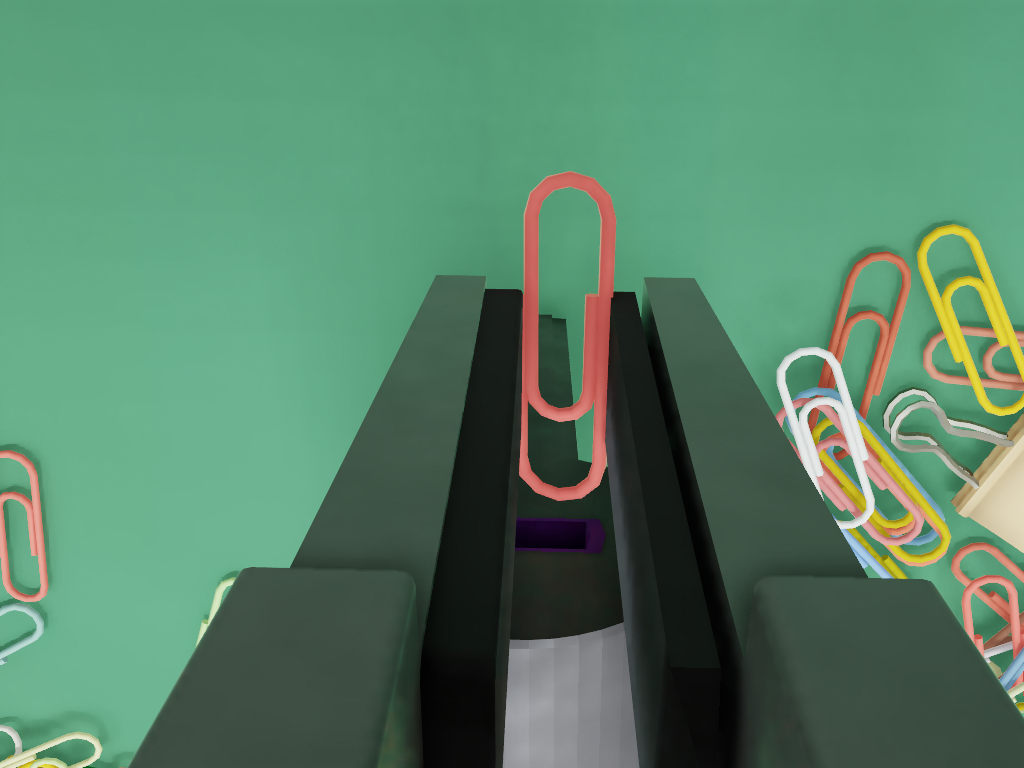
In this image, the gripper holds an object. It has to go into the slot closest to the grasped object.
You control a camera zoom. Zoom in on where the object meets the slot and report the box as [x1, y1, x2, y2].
[300, 100, 870, 670]
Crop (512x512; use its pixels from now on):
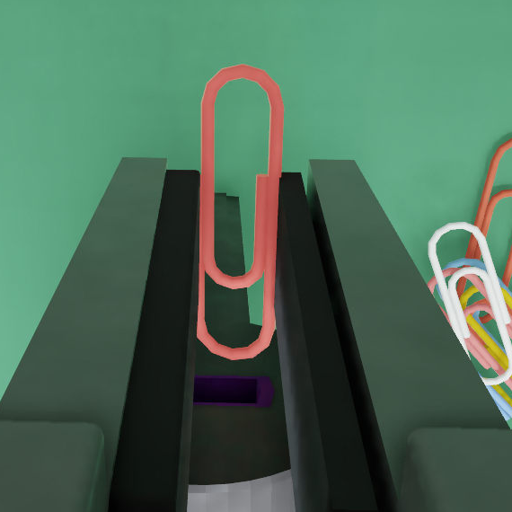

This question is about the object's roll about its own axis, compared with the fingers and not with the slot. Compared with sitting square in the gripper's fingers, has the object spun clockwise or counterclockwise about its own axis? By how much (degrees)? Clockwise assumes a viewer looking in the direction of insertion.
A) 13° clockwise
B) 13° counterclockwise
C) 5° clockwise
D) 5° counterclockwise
A

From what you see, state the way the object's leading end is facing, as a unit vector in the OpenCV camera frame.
[0.00, 0.95, 0.32]

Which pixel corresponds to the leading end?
(232, 360)

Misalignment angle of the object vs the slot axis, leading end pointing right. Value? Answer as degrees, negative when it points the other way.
-1

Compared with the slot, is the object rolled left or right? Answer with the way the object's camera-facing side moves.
Left

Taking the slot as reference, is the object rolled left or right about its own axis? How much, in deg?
Left, 12°

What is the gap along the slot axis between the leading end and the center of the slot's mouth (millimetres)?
3.4 mm

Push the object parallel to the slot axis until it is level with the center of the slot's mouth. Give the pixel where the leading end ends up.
(232, 390)

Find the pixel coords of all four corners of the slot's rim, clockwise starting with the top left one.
(146, 376), (261, 379), (261, 403), (141, 400)

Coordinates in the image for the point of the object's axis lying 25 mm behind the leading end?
(237, 95)

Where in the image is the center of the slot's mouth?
(202, 389)

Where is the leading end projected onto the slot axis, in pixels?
(202, 359)

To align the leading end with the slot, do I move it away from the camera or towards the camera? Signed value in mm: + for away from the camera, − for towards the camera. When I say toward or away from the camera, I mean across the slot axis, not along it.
0.1

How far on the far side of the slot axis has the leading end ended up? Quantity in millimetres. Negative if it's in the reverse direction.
-0.1

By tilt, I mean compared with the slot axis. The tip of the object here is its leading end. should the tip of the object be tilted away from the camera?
yes

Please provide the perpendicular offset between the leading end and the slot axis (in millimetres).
2.9 mm
